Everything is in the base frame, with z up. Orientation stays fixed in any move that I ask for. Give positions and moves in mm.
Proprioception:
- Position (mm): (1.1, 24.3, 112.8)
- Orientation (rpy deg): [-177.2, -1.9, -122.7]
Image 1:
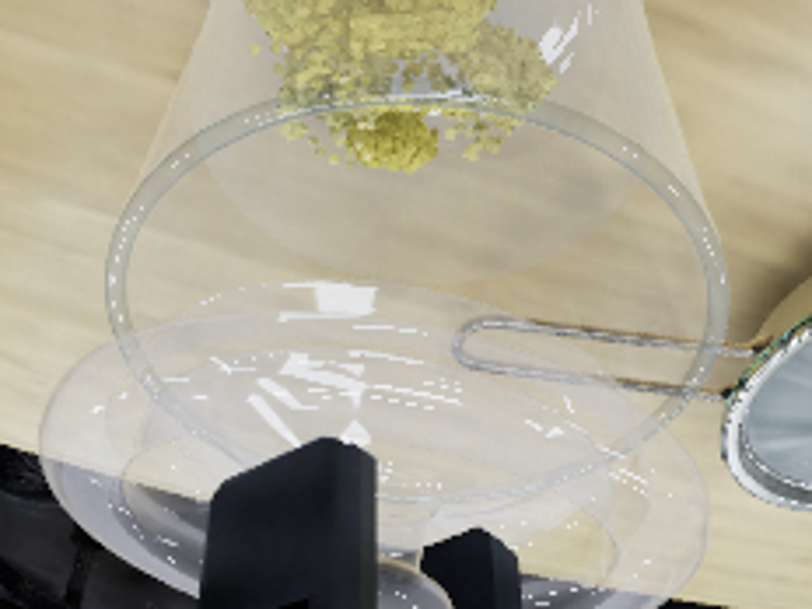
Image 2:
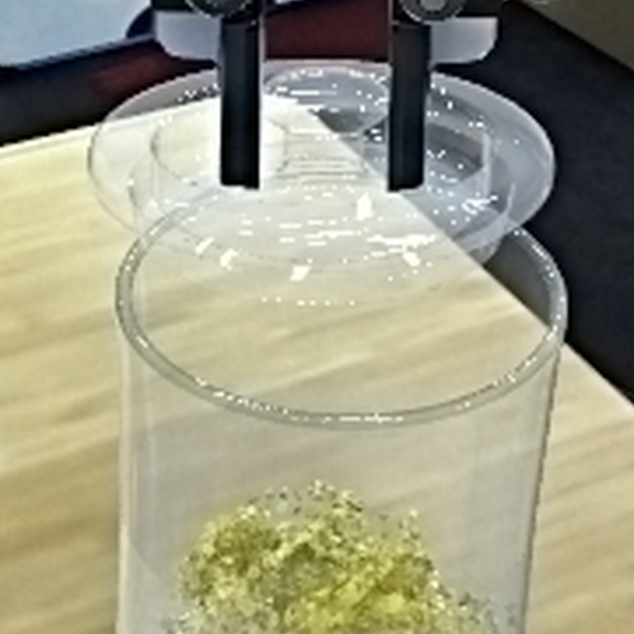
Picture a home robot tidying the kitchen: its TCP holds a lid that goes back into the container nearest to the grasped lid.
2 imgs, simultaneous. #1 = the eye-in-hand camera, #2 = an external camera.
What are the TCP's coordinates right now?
(1.1, 24.3, 112.8)
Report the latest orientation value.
[-177.2, -1.9, -122.7]
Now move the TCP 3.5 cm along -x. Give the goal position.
(-33.9, 24.3, 112.8)
